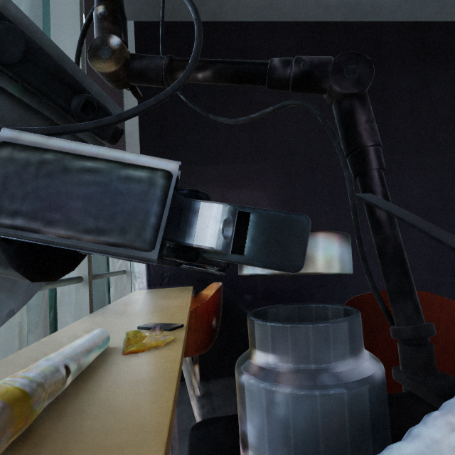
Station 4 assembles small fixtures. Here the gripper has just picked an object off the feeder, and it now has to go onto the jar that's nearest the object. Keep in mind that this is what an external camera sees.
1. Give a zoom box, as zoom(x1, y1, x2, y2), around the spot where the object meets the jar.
zoom(215, 170, 455, 410)
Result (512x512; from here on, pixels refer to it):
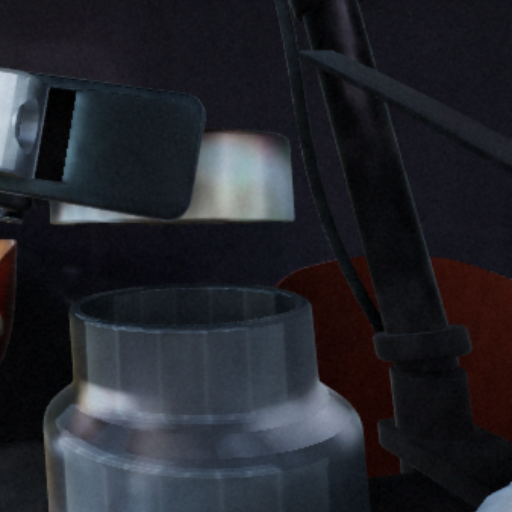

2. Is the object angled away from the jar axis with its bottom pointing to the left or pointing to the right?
left

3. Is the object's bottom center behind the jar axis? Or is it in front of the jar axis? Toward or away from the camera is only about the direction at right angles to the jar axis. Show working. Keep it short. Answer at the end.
Bottom at (167, 223), jar at (184, 299)
Gap along the axis ≈ 15.0 mm
Pushed straight on, it lands at (173, 296)
Its miss has a component of 3.6 px away from the viewer
Scale that way ≈ 0.84 px/mm
Offset = 3.6 / 0.84 = 4.3 mm
Answer: behind

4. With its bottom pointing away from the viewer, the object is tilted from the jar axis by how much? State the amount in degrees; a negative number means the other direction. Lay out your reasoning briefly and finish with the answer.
If it were straight, the object would be seen about 86° from end-on
It's seen about 91° from end-on
Its rear end leans 91 - 86 = 5° away from the viewer, so its bottom points toward the viewer
Answer: -5
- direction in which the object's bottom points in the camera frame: [0.01, 0.99, -0.16]
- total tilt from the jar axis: 5°
